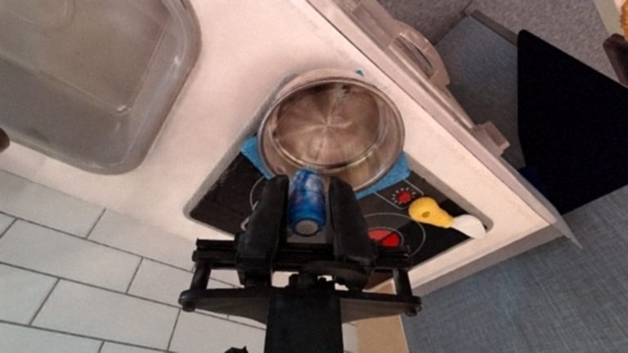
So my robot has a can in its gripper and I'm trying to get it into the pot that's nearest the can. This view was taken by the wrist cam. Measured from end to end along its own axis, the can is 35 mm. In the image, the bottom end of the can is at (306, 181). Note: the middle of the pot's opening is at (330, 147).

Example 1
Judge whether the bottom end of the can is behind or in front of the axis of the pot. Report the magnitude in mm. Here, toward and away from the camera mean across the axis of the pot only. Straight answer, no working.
Behind, 5.2 mm
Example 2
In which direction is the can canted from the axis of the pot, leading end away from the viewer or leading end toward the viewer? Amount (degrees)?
Toward, 1 degree
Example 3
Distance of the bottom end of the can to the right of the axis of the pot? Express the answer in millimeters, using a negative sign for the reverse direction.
-16.2
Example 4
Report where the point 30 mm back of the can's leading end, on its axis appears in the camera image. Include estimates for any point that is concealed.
(306, 220)
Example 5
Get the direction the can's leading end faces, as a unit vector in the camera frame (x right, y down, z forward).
[-0.01, -0.69, 0.72]
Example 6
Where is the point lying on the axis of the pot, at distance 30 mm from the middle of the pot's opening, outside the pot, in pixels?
(333, 178)
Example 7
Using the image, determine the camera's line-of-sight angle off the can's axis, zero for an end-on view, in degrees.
45 degrees
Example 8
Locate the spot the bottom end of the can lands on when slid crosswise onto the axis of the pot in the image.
(333, 174)
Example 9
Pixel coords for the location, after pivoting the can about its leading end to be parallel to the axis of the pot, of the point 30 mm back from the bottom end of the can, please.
(306, 220)
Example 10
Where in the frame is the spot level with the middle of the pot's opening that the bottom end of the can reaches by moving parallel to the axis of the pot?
(306, 155)
